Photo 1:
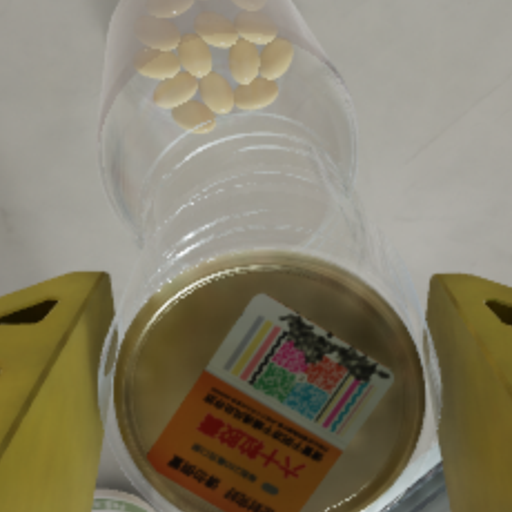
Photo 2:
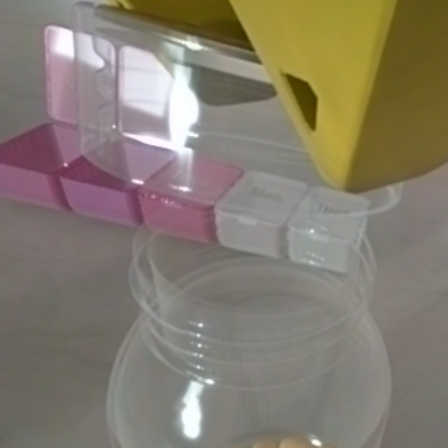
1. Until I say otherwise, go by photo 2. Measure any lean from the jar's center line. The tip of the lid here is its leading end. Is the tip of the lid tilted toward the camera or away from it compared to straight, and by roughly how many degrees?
Toward the camera, 14°
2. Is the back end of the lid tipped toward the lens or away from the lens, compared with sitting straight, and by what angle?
Away from the lens, 14°
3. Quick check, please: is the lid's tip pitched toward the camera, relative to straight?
Yes
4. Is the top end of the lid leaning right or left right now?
Right
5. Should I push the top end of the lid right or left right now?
Left
